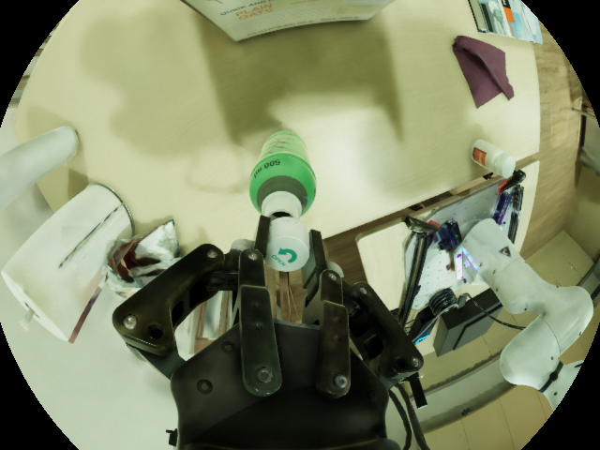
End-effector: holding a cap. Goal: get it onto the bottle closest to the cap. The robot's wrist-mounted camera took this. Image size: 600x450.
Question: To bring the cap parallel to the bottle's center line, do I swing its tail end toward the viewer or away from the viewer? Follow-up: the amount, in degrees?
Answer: 0°
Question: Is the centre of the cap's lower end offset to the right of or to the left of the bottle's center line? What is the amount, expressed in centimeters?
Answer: 0.41 cm right
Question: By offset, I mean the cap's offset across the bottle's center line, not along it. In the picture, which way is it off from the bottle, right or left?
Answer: right
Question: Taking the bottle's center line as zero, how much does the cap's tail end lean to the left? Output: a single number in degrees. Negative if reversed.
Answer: 0
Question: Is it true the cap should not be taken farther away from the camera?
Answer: Yes
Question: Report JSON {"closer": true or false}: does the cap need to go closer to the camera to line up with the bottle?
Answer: {"closer": true}
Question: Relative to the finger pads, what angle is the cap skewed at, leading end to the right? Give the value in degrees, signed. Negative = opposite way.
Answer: 0
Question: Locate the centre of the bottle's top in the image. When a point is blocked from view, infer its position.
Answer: [280, 224]
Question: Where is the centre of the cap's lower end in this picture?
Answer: [286, 235]
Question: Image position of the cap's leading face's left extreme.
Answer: [264, 234]
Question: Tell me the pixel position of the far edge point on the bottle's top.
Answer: [280, 238]
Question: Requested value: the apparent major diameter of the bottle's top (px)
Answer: 35
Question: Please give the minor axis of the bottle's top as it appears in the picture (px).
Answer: 29
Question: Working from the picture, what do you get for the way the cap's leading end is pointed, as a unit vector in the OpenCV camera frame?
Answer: [-0.04, -0.57, 0.82]
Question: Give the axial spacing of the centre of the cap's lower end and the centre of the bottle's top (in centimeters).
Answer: 1.06
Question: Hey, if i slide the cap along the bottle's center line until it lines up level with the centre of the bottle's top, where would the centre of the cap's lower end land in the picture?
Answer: [286, 226]
